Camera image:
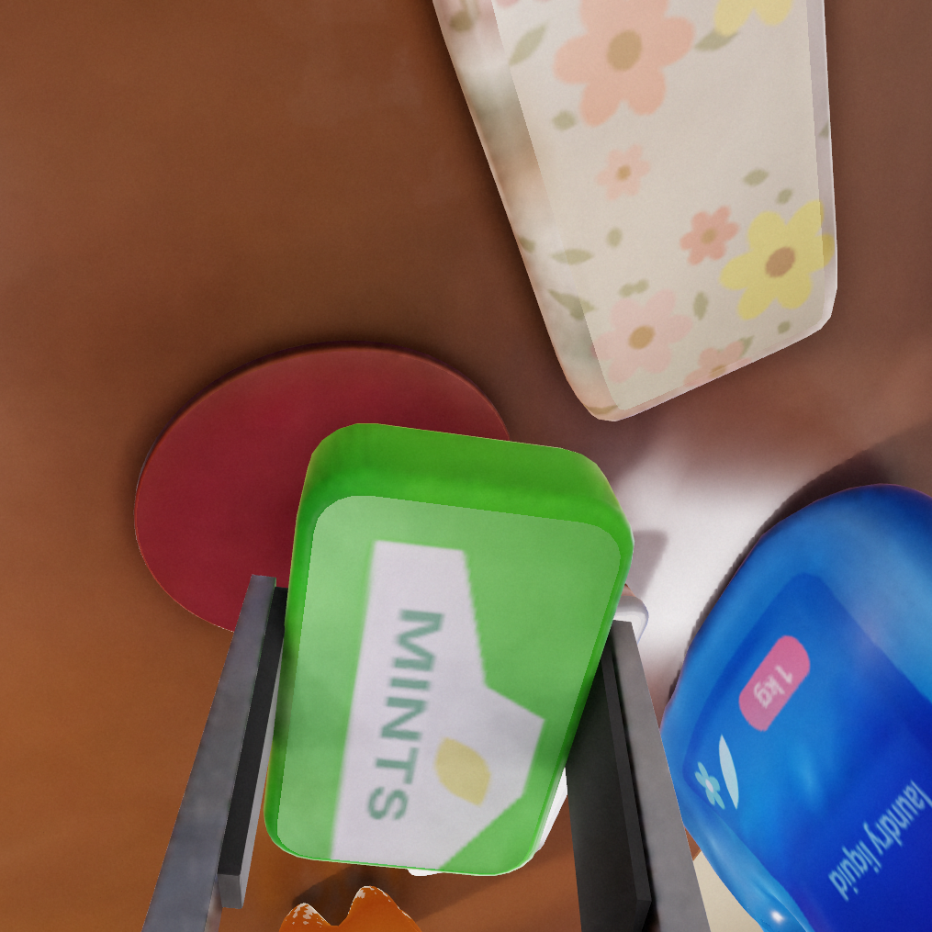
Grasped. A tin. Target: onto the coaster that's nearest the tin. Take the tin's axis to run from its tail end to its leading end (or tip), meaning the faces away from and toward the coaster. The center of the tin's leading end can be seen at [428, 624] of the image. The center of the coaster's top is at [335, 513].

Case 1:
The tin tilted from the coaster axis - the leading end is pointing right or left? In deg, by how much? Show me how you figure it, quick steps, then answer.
Leading end at [428, 624]
20 mm back along its center line: [432, 708]
If it were straight, that would be at [457, 719]
The difference has a component of 21.9 px left
At about 5.95 px/mm, that's 21.9 / 5.95 = 3.7 mm
Its tail end leans asin(3.7 / 20) = 11° that way, so its leading end points right
Final answer: Right, 11°
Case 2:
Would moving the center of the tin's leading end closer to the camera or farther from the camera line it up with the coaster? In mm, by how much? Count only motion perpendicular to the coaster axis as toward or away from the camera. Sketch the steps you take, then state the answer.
Leading end at [428, 624], coaster at [335, 513]
Gap along the axis ≈ 41.2 mm
Pushed straight on, it lands at [384, 484]
Its miss has a component of 14.8 px closer to the camera
Scale that way ≈ 3.07 px/mm
Offset = 14.8 / 3.07 = 4.8 mm
Final answer: Farther, 4.8 mm
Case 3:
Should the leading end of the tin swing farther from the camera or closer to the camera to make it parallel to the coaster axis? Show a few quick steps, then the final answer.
If it were straight, the tin would be seen about 53° from end-on
It's seen about 42° from end-on
Its tail end leans 53 - 42 = 11° closer to the camera, so its leading end points farther from the camera
Final answer: Closer
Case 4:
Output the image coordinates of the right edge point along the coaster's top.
[517, 462]
